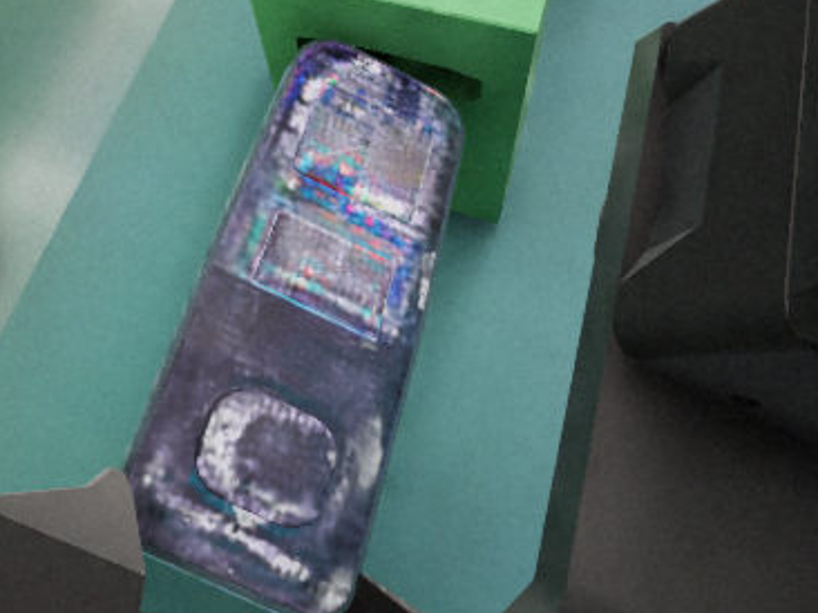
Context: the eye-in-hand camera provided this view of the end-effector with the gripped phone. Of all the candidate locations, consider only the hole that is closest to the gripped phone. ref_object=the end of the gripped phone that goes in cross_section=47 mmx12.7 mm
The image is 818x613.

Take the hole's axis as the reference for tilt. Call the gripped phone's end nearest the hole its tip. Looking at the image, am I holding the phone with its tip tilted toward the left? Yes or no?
Yes
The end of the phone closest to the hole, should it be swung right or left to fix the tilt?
It should be swung right.
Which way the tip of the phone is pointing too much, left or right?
It points too much to the left.
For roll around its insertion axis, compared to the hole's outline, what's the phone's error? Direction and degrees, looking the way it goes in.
Clockwise 25.8°
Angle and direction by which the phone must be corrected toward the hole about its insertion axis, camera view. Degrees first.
25.8° counterclockwise
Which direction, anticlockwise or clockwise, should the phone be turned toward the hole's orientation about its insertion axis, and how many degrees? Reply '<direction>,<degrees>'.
anticlockwise,25.8
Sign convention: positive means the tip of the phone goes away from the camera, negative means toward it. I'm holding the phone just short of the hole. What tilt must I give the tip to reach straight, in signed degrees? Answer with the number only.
-6.0
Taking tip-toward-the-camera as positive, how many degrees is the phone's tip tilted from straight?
-6.0 degrees
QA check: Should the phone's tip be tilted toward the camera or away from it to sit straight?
The tip should be tilted 6.0° toward the camera.
